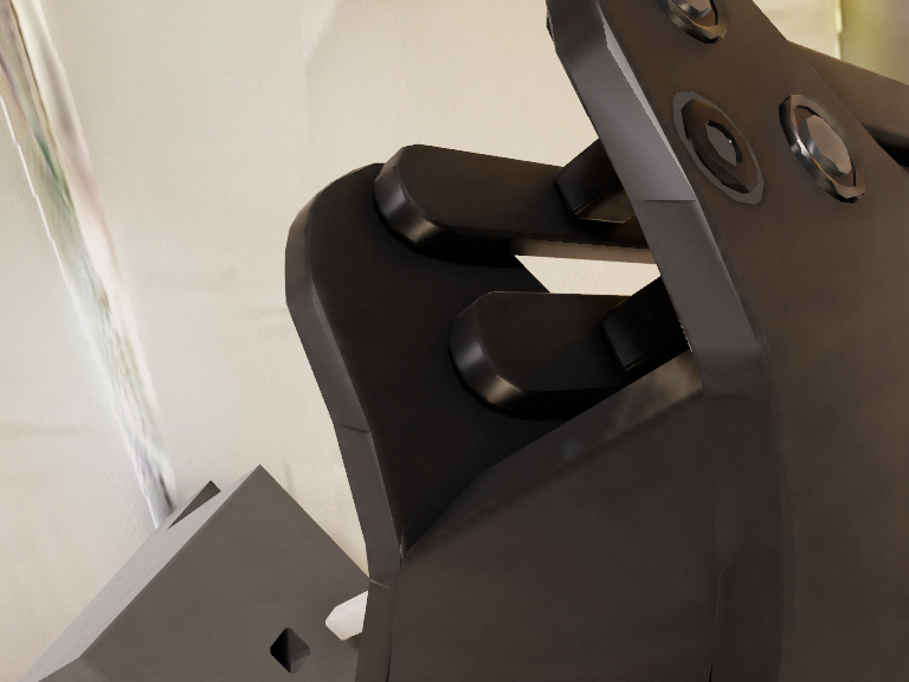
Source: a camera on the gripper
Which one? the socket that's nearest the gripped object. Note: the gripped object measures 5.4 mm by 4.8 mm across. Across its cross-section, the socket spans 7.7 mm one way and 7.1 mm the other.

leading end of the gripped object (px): (340, 623)
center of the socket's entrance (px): (290, 650)
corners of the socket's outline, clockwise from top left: (287, 625), (312, 650), (293, 677), (267, 650)
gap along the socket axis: 18 mm
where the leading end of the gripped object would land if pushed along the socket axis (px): (296, 642)
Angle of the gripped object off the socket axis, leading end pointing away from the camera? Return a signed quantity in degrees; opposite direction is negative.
2
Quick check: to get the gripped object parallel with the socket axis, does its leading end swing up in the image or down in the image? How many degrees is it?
1° up
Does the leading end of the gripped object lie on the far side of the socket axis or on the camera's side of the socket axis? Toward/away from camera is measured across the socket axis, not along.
far side
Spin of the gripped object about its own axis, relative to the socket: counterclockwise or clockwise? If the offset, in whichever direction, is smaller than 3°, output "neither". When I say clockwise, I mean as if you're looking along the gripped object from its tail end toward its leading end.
neither
